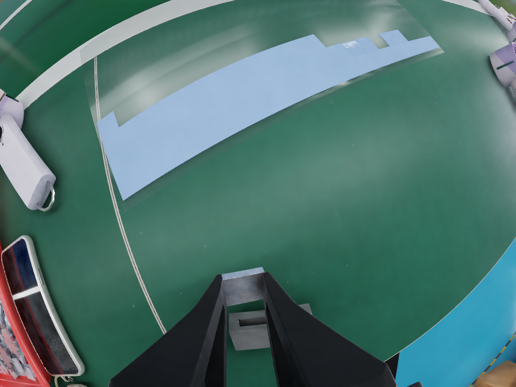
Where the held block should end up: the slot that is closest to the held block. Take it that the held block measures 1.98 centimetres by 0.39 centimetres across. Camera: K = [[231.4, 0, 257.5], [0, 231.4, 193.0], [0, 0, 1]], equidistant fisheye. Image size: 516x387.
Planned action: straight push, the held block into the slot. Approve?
Not yet. Tilt the held block's rear end 4 deg left, pivoting on its leading end. Turn it 11 deg clockwise, as seen from its rear end. Shift the held block 3.4 mm right and 5.6 mm away from the camera. Then guide it straight in.
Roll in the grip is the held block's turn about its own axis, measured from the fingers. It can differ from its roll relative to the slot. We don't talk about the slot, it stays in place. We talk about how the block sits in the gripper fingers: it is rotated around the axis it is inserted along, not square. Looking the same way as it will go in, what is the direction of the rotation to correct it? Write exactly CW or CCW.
CW
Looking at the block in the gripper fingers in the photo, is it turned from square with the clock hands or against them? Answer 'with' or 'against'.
against
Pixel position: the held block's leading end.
(245, 300)
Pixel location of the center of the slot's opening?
(255, 321)
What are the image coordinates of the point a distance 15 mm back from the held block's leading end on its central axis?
(243, 280)
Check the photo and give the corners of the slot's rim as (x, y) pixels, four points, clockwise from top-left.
(238, 319), (271, 315), (272, 323), (238, 326)
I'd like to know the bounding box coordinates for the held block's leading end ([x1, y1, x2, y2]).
[225, 293, 264, 306]
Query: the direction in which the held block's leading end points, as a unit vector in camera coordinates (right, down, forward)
[0.02, 0.91, 0.42]
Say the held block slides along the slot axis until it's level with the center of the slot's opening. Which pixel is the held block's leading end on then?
(251, 329)
